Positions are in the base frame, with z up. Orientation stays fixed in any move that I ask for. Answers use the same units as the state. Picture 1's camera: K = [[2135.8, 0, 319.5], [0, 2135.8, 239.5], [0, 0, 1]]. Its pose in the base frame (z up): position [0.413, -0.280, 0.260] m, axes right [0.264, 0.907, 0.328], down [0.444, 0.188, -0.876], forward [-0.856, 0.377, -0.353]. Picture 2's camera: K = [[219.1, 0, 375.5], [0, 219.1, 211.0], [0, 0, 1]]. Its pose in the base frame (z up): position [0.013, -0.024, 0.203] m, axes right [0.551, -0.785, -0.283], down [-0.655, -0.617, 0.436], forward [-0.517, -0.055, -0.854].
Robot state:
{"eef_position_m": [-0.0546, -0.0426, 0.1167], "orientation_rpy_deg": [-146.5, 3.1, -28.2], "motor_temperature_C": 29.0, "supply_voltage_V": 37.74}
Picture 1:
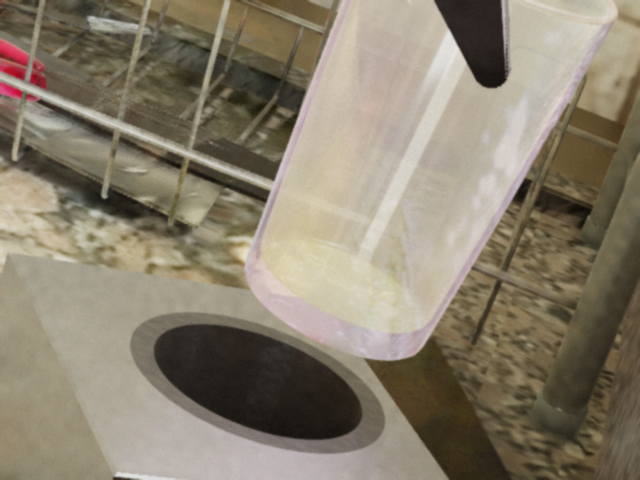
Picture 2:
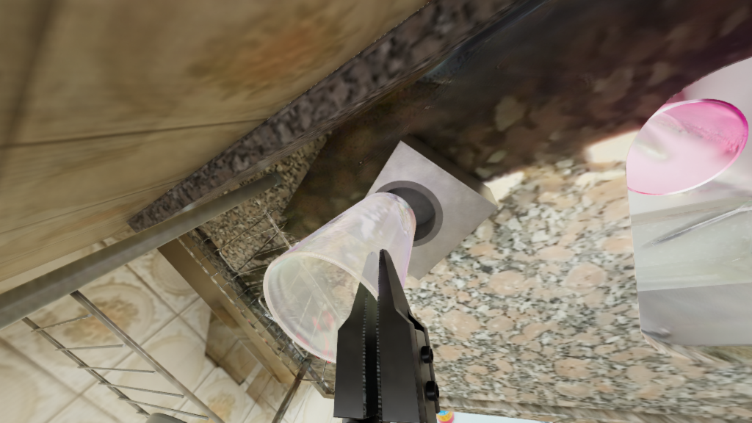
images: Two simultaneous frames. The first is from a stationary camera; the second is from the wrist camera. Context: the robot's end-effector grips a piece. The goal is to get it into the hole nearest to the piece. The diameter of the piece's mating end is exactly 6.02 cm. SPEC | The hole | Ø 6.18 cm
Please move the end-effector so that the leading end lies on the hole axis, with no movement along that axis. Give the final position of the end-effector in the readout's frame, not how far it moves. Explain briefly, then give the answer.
Now at [-0.0546, -0.0426, 0.1167]
Move by [0.0018, -0.0141, 0.0000]
x: -0.0546 + 0.0018 = -0.0528
y: -0.0426 - 0.0141 = -0.0567
z: 0.1167 + 0.0000 = 0.1167
So: [-0.0528, -0.0567, 0.1167]
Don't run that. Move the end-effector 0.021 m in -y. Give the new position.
[-0.0546, -0.0636, 0.1167]
